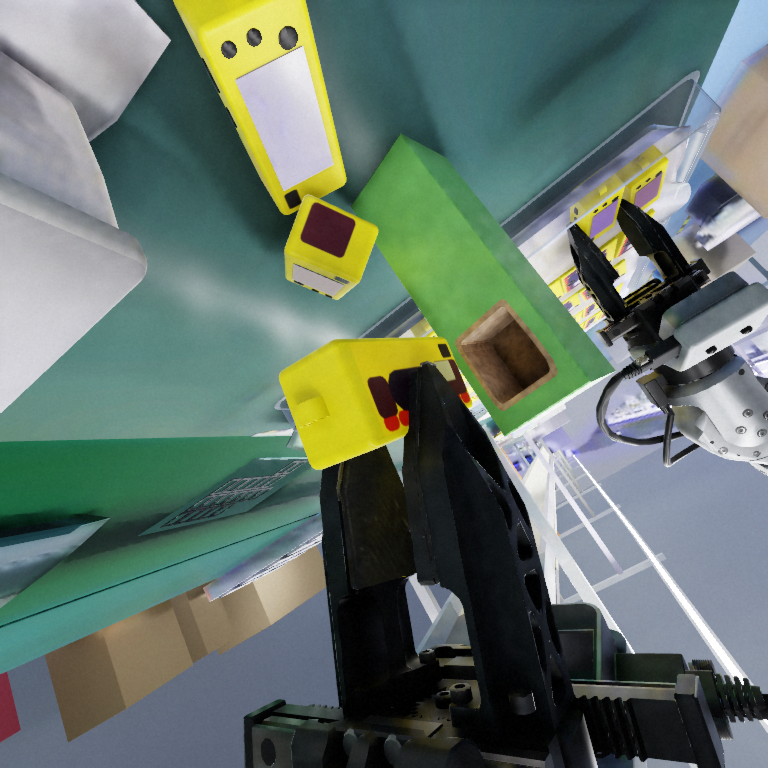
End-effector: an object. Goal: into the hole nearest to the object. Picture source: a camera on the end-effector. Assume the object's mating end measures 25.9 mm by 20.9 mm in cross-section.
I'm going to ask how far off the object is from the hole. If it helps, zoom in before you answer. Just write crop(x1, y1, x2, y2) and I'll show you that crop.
crop(240, 200, 660, 620)
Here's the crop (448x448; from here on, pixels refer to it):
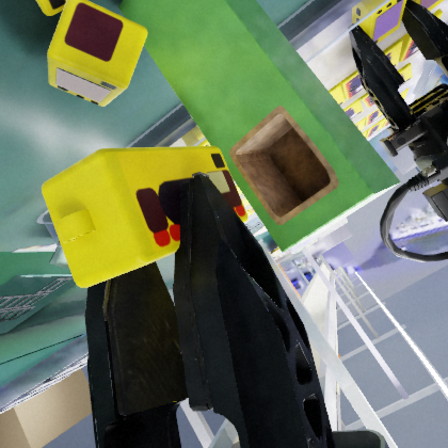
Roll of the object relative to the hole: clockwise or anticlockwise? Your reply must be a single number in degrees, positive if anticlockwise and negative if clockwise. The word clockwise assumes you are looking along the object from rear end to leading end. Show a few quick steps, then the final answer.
Across its leading end, its midline runs from (194, 157) to (224, 230)
Matched to the hole, that would run from (187, 162) to (231, 226)
So it's rolled about 13° clockwise
Final answer: -13
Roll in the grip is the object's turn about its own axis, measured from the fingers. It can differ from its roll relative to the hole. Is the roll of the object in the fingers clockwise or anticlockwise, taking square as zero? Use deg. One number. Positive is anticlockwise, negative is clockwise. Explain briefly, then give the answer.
Across its leading end, its midline runs from (194, 157) to (224, 230)
Square in the fingers, that would run from (195, 157) to (222, 230)
So it's rolled about 3° anticlockwise
Final answer: 3
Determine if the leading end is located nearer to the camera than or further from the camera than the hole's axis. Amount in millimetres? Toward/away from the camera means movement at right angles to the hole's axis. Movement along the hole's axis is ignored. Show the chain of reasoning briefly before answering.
Leading end at (209, 193), hole at (280, 166)
Gap along the axis ≈ 21.3 mm
Pushed straight in, it lands at (241, 186)
Its miss has a component of 41.9 px further from the camera
Scale that way ≈ 2.63 px/mm
Offset = 41.9 / 2.63 = 15.9 mm
Final answer: further, 15.9 mm
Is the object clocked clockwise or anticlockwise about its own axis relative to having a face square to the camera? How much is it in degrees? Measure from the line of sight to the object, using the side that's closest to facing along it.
anticlockwise, 10 degrees
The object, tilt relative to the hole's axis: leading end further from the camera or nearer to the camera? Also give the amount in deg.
further, 8 degrees
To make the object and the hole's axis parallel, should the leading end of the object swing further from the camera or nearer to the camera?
nearer
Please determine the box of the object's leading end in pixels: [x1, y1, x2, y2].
[170, 144, 251, 240]
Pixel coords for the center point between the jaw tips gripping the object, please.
(158, 192)
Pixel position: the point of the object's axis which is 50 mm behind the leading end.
(116, 215)
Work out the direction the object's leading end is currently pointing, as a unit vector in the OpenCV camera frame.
[0.53, -0.10, 0.84]
